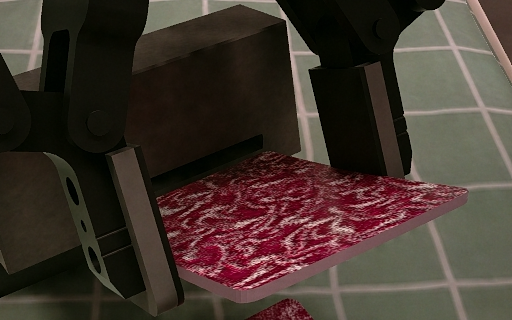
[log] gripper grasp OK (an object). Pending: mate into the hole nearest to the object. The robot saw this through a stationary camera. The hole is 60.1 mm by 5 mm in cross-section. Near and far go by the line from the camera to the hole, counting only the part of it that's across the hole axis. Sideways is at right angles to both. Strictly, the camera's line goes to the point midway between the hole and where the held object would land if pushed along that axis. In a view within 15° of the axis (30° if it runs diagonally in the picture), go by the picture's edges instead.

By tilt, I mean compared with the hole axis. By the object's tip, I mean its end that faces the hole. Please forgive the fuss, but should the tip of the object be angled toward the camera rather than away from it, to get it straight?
Yes

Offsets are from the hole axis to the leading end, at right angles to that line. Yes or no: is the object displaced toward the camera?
No

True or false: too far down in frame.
True

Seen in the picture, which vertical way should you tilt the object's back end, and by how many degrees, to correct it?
Down, 9°

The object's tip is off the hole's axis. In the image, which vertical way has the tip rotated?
Down
